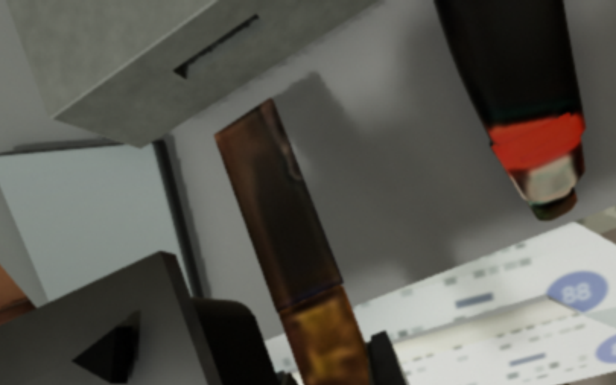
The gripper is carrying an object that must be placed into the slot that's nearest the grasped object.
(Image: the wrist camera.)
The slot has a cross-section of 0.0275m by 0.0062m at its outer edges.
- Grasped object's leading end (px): (242, 117)
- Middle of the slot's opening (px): (219, 48)
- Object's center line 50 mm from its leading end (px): (295, 259)
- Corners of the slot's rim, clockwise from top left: (171, 70), (256, 13), (267, 26), (186, 79)
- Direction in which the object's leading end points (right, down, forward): [-0.35, -0.92, 0.16]

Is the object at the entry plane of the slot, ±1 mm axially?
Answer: No
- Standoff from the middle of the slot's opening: 7 mm
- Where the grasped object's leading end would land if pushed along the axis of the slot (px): (234, 96)
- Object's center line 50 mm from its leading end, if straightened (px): (298, 263)

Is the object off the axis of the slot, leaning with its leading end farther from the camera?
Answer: Yes

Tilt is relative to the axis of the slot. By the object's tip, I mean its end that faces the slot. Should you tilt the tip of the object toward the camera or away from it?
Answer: toward

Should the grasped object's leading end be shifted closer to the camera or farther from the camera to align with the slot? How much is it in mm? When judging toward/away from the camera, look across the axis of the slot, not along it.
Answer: Closer, 24 mm

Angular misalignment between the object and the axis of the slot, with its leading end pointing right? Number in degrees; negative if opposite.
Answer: 0
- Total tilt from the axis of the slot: 7°
